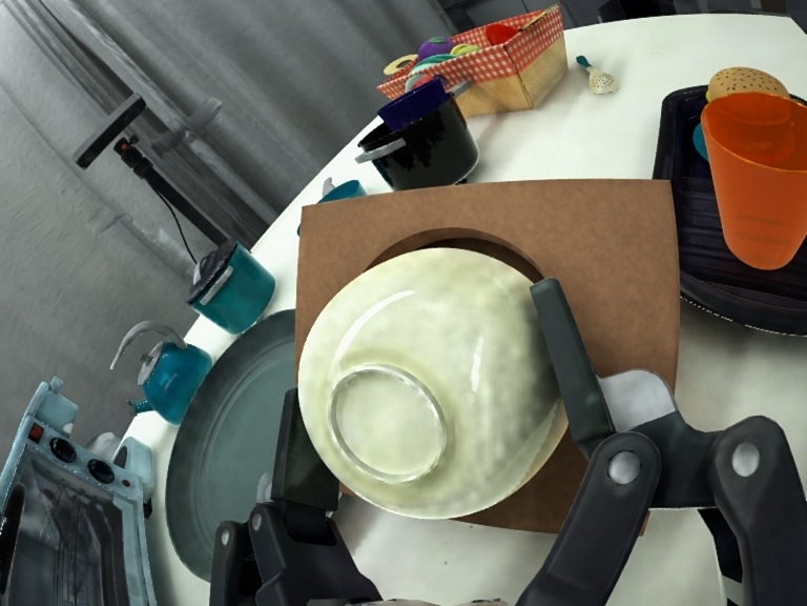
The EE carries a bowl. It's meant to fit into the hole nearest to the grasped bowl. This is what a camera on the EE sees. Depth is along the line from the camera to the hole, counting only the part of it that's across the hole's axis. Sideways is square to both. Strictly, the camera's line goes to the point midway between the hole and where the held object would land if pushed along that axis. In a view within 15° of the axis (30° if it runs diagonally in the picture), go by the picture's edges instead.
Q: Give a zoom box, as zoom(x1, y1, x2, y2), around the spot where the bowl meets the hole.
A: zoom(290, 150, 720, 580)
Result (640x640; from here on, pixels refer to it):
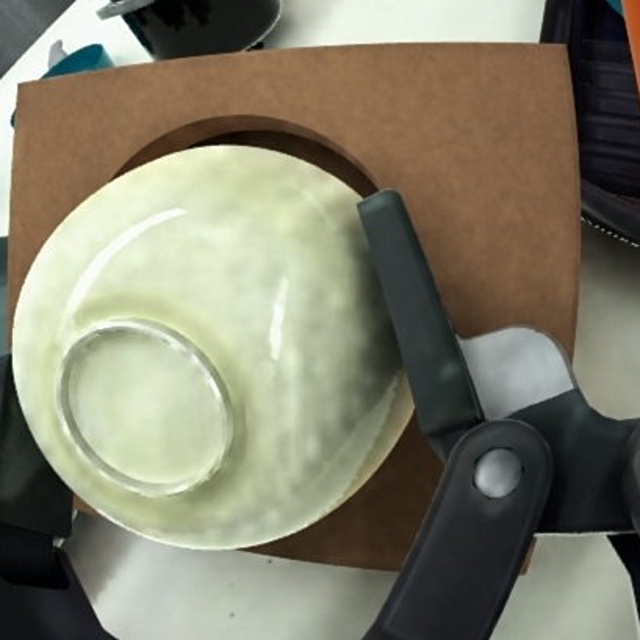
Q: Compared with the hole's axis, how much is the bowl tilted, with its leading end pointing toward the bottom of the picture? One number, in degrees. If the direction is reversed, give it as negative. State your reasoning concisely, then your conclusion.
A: Leading end at [222, 343]
30 mm back along its center line: [157, 395]
If it were straight, that would be at [161, 375]
The difference has a component of 17.8 px toward the bottom of the picture
At about 6.41 px/mm, that's 17.8 / 6.41 = 2.8 mm
Its back end leans asin(2.8 / 30) = 5° that way, so its leading end points toward the top of the picture
Final answer: -5
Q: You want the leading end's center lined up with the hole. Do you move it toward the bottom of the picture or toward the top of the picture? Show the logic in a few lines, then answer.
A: Leading end at [222, 343], hole at [229, 288]
Gap along the axis ≈ 15.1 mm
Pushed straight in, it lands at [242, 332]
Its miss has a component of 45.2 px toward the bottom of the picture
Scale that way ≈ 4.29 px/mm
Offset = 45.2 / 4.29 = 10.5 mm
Final answer: up
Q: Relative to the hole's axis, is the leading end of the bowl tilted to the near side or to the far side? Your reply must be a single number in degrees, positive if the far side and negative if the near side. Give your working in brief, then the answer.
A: If it were straight, the bowl would be seen about 21° from end-on
It's seen about 26° from end-on
Its back end leans 26 - 21 = 5° to the far side, so its leading end points to the near side
Final answer: -5
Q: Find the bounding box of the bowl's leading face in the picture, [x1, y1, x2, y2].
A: [60, 147, 427, 509]
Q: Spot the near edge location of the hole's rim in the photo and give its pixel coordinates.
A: [398, 214]
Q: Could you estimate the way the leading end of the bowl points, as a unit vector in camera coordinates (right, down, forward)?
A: [0.42, -0.08, 0.90]
